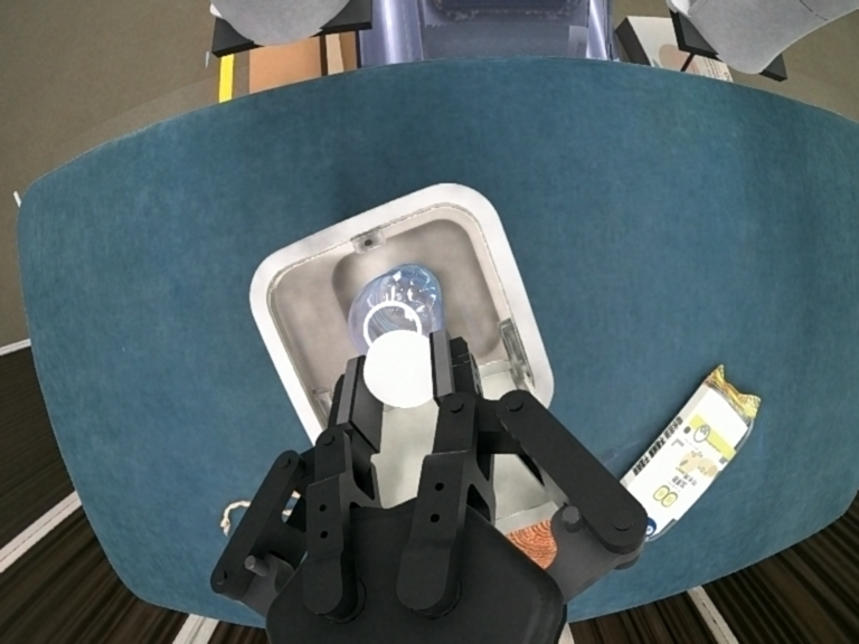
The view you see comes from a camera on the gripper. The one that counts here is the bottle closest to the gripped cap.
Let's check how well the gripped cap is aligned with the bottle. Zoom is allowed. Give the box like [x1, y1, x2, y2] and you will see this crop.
[310, 250, 500, 440]
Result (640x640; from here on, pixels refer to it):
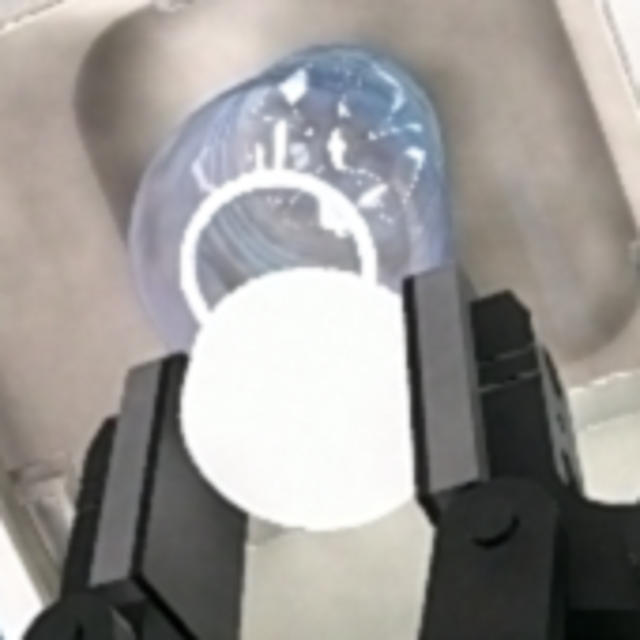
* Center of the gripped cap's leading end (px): [318, 379]
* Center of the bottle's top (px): [277, 269]
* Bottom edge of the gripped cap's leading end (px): [324, 482]
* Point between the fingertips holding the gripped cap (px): [321, 399]
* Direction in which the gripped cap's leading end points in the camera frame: [0.05, -0.45, 0.89]
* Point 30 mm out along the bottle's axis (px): [252, 315]
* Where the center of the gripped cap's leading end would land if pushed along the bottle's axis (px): [339, 304]
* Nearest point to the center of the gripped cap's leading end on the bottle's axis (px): [240, 336]
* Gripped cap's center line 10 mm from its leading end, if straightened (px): [311, 403]
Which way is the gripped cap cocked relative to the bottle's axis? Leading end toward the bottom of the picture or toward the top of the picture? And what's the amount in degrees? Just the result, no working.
Up, 16°
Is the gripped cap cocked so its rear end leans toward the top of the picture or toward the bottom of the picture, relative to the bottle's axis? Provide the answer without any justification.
Down
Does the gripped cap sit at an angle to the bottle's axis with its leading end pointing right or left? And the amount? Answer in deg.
Right, 2°
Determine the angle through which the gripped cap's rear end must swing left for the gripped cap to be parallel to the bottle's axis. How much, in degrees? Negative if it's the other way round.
-2
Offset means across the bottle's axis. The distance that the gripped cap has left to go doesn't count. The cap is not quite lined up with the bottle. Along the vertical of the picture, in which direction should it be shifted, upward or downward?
Upward
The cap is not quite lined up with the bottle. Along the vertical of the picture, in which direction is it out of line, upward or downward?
Downward
